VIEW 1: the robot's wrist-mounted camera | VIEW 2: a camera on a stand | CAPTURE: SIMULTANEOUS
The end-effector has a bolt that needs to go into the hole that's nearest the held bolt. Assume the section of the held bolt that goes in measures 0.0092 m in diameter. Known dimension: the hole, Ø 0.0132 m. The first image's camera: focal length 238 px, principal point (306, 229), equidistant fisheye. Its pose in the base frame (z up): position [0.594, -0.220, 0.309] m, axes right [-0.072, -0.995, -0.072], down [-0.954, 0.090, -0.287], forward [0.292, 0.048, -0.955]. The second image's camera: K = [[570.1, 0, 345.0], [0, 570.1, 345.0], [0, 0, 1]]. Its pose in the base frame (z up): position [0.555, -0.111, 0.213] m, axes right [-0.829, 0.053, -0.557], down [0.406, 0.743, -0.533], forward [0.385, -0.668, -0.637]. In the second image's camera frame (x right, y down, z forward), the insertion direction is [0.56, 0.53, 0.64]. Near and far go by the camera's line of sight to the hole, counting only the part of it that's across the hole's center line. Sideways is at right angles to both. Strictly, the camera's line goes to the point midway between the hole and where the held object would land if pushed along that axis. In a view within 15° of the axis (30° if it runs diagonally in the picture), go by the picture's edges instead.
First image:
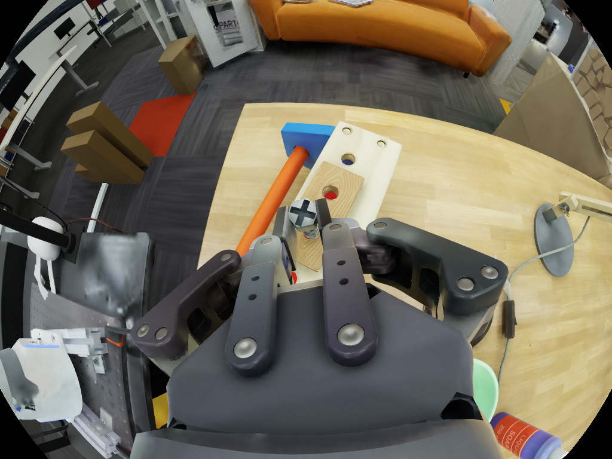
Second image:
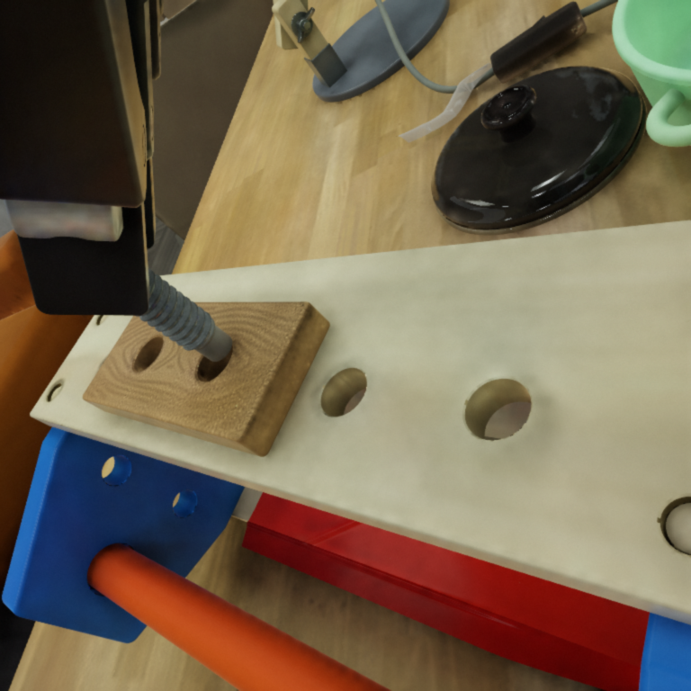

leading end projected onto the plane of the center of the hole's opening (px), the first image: (313, 234)
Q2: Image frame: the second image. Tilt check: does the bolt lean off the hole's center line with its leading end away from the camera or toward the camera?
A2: away
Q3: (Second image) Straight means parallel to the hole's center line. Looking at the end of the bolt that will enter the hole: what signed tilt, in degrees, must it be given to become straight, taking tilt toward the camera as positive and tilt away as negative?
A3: 4°
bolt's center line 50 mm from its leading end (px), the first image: (303, 213)
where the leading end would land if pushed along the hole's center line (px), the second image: (223, 350)
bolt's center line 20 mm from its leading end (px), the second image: (167, 310)
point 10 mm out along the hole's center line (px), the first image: (309, 226)
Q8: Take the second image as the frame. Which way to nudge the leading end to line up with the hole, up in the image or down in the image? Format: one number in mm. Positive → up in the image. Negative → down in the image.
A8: -4
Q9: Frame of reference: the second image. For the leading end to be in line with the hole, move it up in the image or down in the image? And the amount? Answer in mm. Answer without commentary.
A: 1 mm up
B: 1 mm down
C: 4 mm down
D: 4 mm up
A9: C
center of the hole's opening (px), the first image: (310, 230)
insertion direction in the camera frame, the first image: [0.07, 0.29, 0.96]
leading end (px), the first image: (313, 234)
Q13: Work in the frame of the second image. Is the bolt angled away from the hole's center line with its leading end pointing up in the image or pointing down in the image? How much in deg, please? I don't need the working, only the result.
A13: up, 1°
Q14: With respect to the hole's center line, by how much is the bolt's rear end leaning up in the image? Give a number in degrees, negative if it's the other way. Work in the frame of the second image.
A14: -1
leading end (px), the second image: (221, 349)
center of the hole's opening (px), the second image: (213, 360)
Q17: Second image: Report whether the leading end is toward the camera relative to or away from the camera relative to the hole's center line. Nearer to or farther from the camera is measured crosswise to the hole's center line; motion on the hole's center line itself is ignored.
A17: toward
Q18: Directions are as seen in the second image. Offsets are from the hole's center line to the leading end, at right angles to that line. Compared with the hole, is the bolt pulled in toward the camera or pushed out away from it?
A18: Pulled in
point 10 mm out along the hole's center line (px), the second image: (187, 341)
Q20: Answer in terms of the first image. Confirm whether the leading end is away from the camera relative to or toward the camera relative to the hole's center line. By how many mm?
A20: toward, 4 mm
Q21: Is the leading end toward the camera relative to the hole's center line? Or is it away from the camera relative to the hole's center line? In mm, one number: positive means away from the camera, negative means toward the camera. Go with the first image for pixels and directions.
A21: -4
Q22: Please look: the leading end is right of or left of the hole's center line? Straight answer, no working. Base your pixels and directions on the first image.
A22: right
